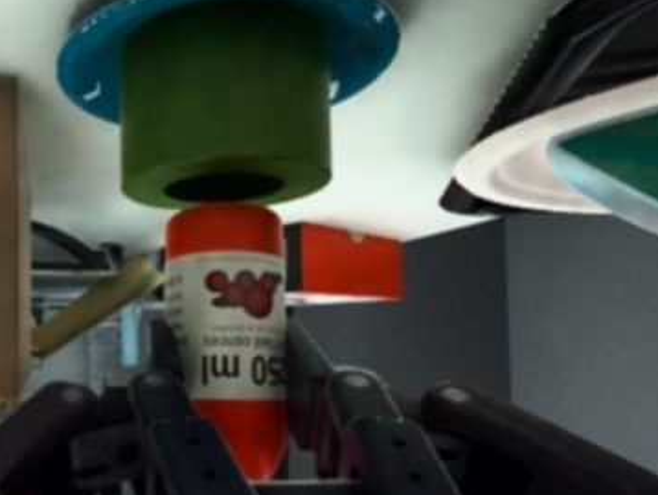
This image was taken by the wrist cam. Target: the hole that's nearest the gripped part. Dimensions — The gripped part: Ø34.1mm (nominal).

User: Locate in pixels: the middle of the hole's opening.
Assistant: (222, 189)
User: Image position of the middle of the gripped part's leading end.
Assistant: (222, 216)
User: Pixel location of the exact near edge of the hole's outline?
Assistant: (222, 172)
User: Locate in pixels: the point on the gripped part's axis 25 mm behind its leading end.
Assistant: (223, 300)
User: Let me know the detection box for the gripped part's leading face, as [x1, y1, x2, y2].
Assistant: [169, 198, 278, 231]
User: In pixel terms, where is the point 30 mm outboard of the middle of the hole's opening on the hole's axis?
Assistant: (224, 289)
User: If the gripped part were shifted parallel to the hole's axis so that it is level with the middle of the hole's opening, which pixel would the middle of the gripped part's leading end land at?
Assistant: (222, 187)
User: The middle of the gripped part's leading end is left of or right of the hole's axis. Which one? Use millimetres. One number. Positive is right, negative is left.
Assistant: 0
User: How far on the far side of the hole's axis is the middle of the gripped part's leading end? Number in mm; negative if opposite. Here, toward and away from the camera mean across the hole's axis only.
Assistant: -2
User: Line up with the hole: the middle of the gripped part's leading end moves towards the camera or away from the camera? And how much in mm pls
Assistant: 2 mm away
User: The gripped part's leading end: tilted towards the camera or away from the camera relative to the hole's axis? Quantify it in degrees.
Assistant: 6 degrees away
